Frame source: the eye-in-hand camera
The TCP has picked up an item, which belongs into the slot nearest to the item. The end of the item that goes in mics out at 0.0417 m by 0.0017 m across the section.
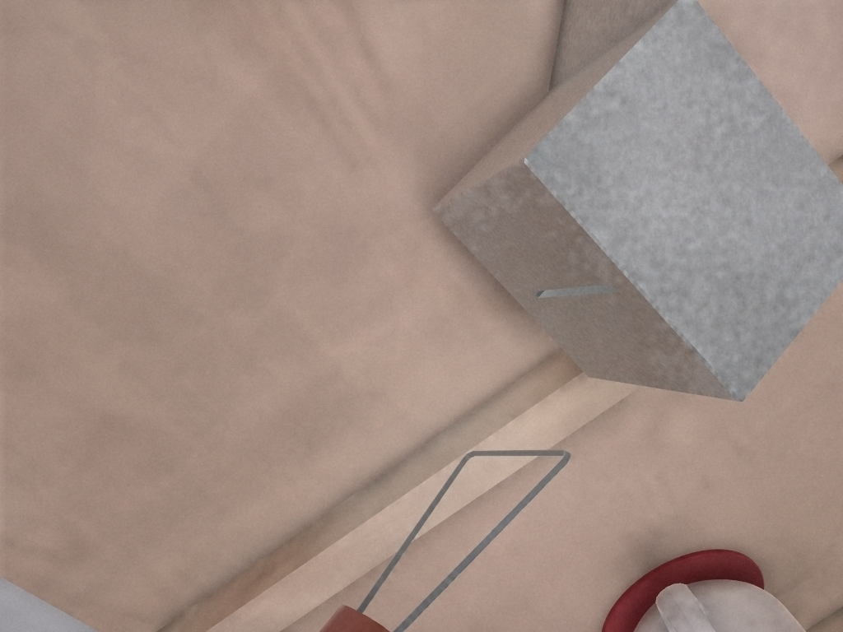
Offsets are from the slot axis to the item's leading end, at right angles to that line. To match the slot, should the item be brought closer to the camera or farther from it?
Farther
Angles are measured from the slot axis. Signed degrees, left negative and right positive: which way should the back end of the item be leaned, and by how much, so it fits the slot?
-2°
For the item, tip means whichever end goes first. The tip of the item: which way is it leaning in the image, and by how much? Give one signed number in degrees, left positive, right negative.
2°
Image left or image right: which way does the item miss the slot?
Image right
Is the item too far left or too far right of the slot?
right
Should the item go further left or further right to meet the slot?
left
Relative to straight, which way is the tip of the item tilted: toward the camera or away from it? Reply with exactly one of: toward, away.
away
